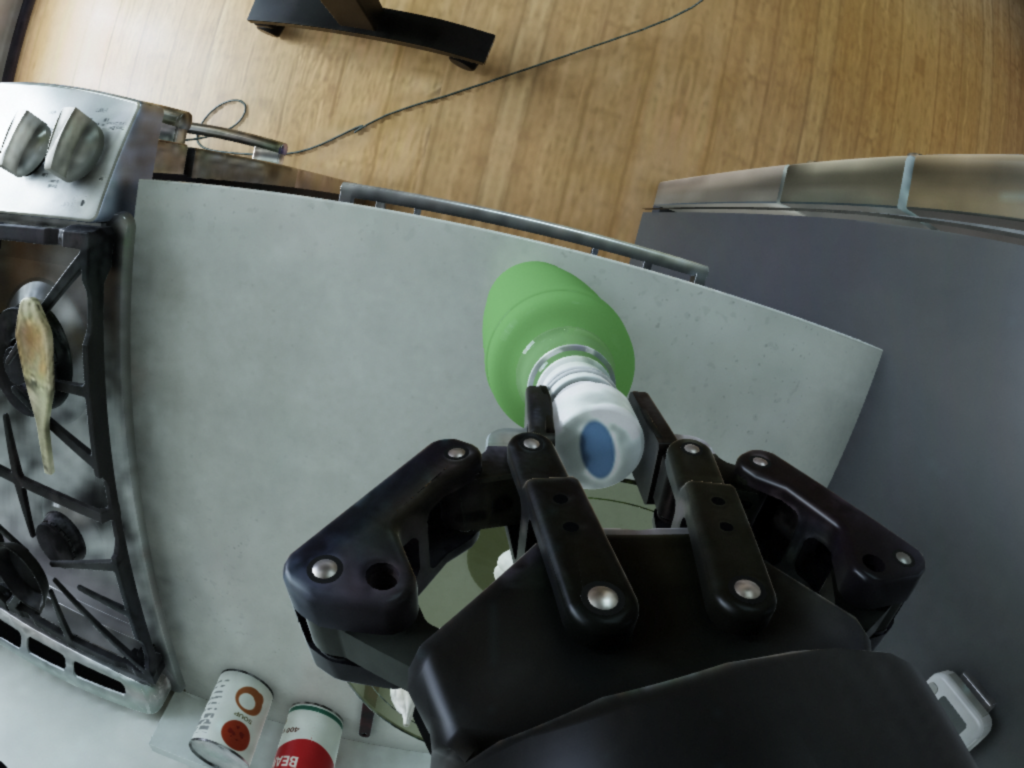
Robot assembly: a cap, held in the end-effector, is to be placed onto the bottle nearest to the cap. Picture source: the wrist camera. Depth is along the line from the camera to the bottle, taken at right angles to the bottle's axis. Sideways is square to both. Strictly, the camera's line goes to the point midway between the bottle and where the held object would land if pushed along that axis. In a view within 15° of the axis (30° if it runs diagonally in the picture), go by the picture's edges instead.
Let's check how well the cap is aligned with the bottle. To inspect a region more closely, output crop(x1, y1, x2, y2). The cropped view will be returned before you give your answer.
crop(520, 350, 690, 520)
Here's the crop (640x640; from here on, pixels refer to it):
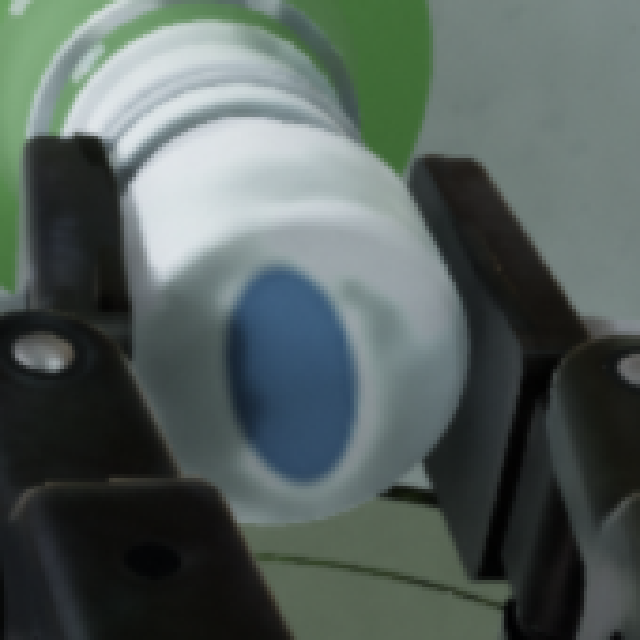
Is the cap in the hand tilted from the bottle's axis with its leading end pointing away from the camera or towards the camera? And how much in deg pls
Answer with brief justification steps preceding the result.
Leading end at (261, 280)
10 mm back along its center line: (279, 336)
If it were straight, that would be at (284, 328)
The difference has a component of 4.6 px away from the camera
At about 10.71 px/mm, that's 4.6 / 10.71 = 0.4 mm
Its tail end leans asin(0.4 / 10) = 2° that way, so its leading end points towards the camera
Final answer: 2 degrees towards
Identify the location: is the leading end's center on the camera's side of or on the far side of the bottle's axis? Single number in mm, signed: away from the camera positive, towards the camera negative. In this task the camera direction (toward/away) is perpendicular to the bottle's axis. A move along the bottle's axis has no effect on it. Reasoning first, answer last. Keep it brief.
Leading end at (261, 280), bottle at (239, 236)
Gap along the axis ≈ 3.6 mm
Pushed straight on, it lands at (253, 264)
Its miss has a component of 31.4 px away from the camera
Scale that way ≈ 10.22 px/mm
Offset = 31.4 / 10.22 = 3.1 mm
Final answer: 3.1
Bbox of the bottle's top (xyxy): [93, 97, 380, 368]
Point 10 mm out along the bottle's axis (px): (261, 281)
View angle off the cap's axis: 29 degrees
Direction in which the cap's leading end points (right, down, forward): [-0.01, -0.39, 0.92]
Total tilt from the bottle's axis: 5 degrees
